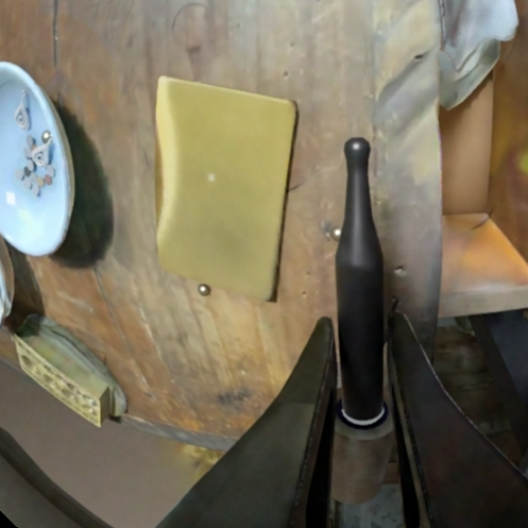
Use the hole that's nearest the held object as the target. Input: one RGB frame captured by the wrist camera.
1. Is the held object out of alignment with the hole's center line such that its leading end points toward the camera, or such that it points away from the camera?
toward
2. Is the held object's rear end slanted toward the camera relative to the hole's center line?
no
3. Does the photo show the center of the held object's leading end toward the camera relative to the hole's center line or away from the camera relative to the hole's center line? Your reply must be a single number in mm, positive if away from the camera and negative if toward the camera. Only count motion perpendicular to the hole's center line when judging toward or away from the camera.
-3.0
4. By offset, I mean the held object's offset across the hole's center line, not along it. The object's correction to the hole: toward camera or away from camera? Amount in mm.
Away from camera, 3.0 mm.
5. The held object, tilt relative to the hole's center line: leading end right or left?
right
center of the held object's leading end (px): (363, 414)
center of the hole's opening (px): (362, 409)
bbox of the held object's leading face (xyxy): [344, 402, 381, 427]
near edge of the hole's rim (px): (359, 427)
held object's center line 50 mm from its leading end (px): (359, 285)
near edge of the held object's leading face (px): (361, 427)
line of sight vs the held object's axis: 43.1 degrees
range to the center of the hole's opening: 13.1 cm
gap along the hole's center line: 1.6 mm
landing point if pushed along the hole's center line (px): (362, 416)
